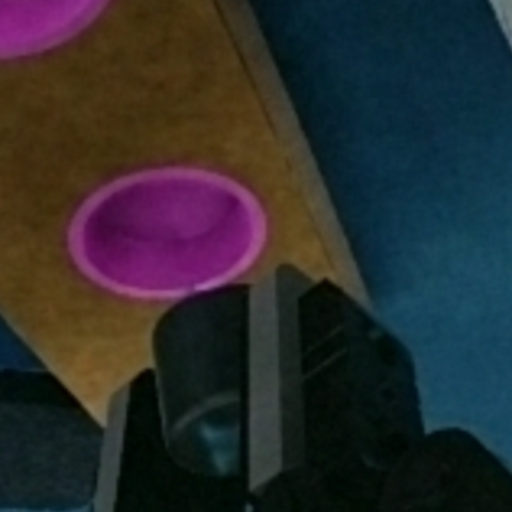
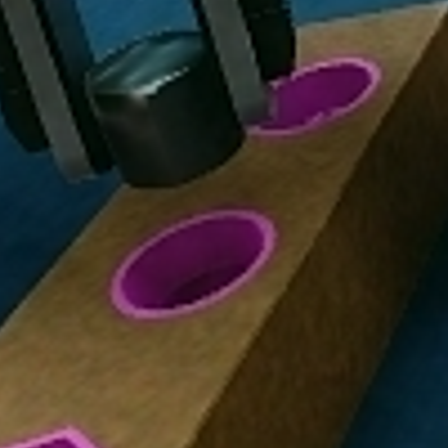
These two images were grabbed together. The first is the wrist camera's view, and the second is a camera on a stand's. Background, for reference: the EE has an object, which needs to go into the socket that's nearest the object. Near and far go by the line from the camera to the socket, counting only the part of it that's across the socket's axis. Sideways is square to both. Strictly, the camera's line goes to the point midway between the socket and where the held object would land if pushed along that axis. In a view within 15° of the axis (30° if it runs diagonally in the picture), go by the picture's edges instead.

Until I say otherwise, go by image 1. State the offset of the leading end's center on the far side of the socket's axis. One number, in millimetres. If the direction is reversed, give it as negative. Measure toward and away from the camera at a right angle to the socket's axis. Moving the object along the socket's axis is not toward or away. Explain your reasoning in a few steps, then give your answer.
Image 1: leading end at (226, 332), socket at (167, 237)
Image 2: leading end at (182, 153), socket at (191, 261)
Let g be the gap along the axis, d the offset away from image 1's camera, and s the offset to the right in image 1
s ≈ 7.3 mm
In image 1 it looks 14.5 mm out along the axis: 0.76 g + 0.65 d - 0.02 s = 14.5
In image 2 it looks 17.0 mm out along the axis: 0.88 g - 0.26 d - 0.4 s = 17.0
Solving: g = 21.8 mm, d = -2.9 mm
So: -2.9

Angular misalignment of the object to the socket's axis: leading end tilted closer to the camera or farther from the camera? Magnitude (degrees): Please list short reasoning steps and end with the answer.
If it were straight, the object would be seen about 55° from end-on
It's seen about 54° from end-on
Its rear end leans 55 - 54 = 1° closer to the camera, so its leading end points farther from the camera
So: farther, 1°

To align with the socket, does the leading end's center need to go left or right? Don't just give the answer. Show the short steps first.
Leading end at (226, 332), socket at (167, 237)
Gap along the axis ≈ 21.7 mm
Pushed straight in, it lands at (212, 220)
Its miss has a component of 46.0 px right
Scale that way ≈ 6.29 px/mm
Offset = 46.0 / 6.29 = 7.3 mm
So: left
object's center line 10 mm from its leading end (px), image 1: (238, 389)
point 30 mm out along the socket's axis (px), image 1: (183, 397)
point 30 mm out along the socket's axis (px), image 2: (123, 118)
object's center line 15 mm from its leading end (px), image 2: (152, 75)
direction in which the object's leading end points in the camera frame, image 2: [0.26, 0.90, 0.34]
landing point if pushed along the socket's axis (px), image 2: (230, 256)

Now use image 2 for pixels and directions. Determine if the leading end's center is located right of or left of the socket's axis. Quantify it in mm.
right, 6.5 mm
